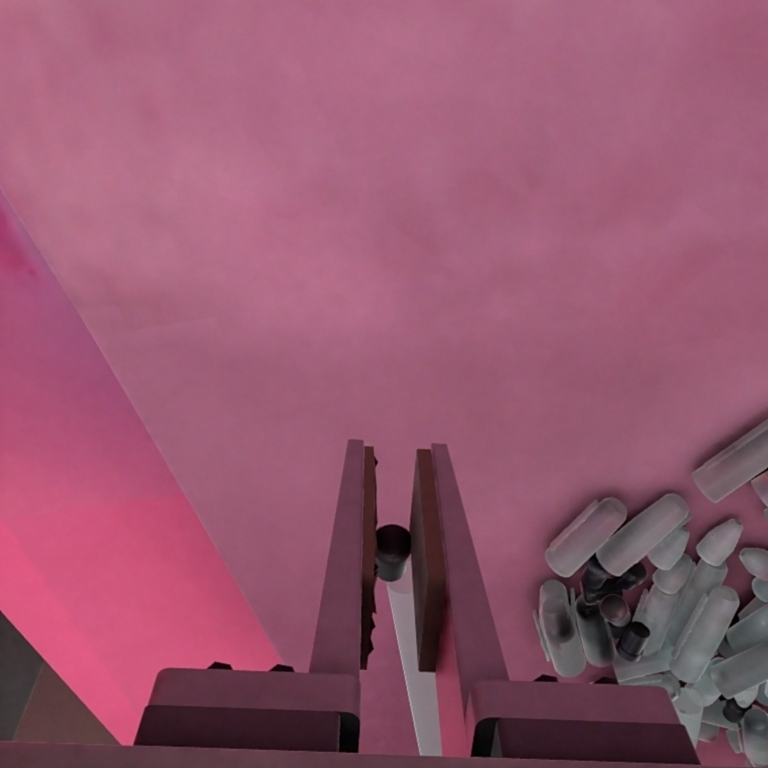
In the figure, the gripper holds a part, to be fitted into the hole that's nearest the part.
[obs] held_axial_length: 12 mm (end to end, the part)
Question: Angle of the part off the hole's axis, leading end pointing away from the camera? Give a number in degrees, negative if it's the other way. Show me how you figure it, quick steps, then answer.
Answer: If it were straight, the part would be seen about 43° from end-on
It's seen about 30° from end-on
Its back end leans 43 - 30 = 13° towards the camera, so its leading end points away from the camera
Answer: 13

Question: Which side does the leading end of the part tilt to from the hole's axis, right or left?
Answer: left

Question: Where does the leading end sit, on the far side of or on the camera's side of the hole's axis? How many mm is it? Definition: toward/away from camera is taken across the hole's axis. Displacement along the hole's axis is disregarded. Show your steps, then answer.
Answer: Leading end at [389, 567], hole at [407, 577]
Gap along the axis ≈ 3.0 mm
Pushed straight in, it lands at [391, 576]
Its miss has a component of 2.9 px away from the camera
Scale that way ≈ 3.42 px/mm
Offset = 2.9 / 3.42 = 0.8 mm
Answer: 0.8 mm to the far side
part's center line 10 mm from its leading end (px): [392, 543]
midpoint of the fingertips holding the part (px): [394, 488]
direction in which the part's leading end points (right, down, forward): [-0.04, 0.68, 0.74]
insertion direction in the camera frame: [0.13, 0.81, 0.57]
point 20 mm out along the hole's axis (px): [395, 512]
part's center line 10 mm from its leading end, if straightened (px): [383, 535]
